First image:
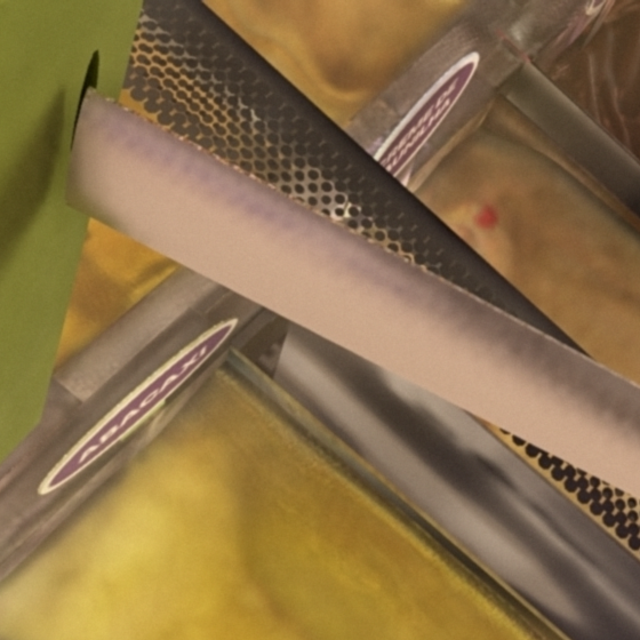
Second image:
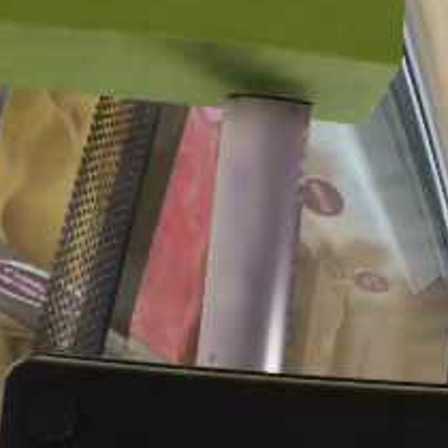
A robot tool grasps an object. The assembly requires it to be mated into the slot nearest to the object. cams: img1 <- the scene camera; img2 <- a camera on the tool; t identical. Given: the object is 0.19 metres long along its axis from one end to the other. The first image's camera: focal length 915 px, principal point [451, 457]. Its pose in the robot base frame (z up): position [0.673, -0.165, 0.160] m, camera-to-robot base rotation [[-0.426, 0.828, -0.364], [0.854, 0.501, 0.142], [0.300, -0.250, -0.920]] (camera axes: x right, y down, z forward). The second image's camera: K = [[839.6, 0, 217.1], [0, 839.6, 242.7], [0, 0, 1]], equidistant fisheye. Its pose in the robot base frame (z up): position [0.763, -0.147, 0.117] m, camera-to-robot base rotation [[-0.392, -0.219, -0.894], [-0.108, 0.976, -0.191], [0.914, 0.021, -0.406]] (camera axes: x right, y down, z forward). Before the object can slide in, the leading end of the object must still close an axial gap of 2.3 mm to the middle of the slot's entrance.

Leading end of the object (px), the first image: [77, 148]
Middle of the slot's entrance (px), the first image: [84, 114]
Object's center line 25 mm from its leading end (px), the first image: [280, 255]
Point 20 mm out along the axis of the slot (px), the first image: [237, 208]
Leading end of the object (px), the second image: [268, 101]
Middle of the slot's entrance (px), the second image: [271, 99]
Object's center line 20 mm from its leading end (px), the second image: [258, 204]
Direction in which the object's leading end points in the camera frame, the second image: [0.10, -0.99, 0.10]
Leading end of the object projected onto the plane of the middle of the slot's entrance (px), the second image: [269, 90]
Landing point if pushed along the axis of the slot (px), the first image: [58, 137]
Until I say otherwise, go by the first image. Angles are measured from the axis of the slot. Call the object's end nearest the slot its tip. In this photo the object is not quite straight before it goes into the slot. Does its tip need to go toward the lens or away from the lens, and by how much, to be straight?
Away from the lens, 3.8°
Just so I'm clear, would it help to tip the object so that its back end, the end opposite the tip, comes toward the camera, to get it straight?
Yes
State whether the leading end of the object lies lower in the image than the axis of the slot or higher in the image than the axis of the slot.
Lower
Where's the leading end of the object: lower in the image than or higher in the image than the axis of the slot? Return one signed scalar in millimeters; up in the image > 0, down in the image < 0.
-4
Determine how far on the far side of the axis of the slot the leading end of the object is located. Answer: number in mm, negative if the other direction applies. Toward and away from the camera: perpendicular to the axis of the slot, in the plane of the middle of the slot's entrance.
-3
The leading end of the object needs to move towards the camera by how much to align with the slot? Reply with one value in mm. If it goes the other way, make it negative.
-3
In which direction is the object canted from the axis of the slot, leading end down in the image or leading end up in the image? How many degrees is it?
3.4 degrees down
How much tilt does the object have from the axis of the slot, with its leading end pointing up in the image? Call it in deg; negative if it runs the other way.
-3.4
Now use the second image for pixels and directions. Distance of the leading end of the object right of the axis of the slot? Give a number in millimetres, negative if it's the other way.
-1
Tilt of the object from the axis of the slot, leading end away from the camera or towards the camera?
Towards
